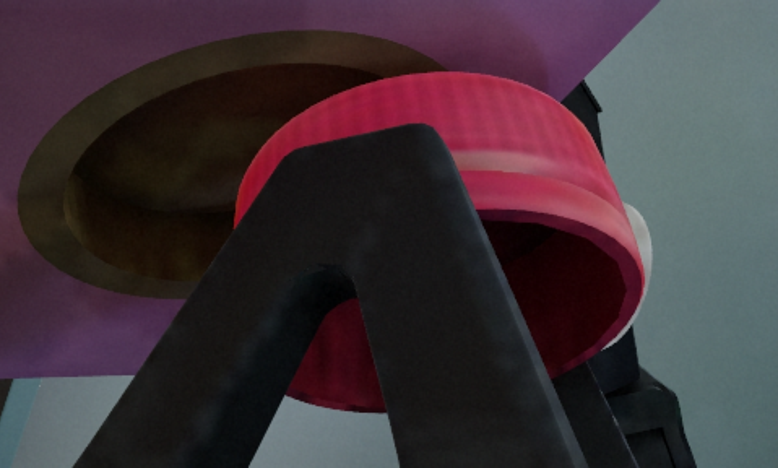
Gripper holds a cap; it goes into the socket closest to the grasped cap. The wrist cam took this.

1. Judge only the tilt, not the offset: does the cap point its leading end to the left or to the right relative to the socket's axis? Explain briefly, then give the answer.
Leading end at [416, 188]
10 mm back along its center line: [429, 264]
If it were straight, that would be at [443, 265]
The difference has a component of 12.8 px to the left
At about 9.41 px/mm, that's 12.8 / 9.41 = 1.4 mm
Its tail end leans asin(1.4 / 10) = 8° that way, so its leading end points to the right
=> right
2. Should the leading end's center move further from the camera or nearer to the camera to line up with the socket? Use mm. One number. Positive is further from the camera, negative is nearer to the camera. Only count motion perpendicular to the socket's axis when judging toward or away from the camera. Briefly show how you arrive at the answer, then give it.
Leading end at [416, 188], socket at [258, 187]
Gap along the axis ≈ 6.1 mm
Pushed straight in, it lands at [401, 144]
Its miss has a component of 1.4 px nearer to the camera
Scale that way ≈ 4.75 px/mm
Offset = 1.4 / 4.75 = 0.3 mm
=> 0.3
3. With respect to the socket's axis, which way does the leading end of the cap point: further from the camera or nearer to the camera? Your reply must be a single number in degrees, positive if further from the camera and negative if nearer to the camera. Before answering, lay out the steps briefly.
If it were straight, the cap would be seen about 60° from end-on
It's seen about 54° from end-on
Its tail end leans 60 - 54 = 6° nearer to the camera, so its leading end points further from the camera
=> 6
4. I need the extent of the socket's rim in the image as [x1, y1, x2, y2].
[64, 62, 436, 281]
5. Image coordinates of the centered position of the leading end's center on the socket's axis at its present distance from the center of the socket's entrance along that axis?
[270, 232]
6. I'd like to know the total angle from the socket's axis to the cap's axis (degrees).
10
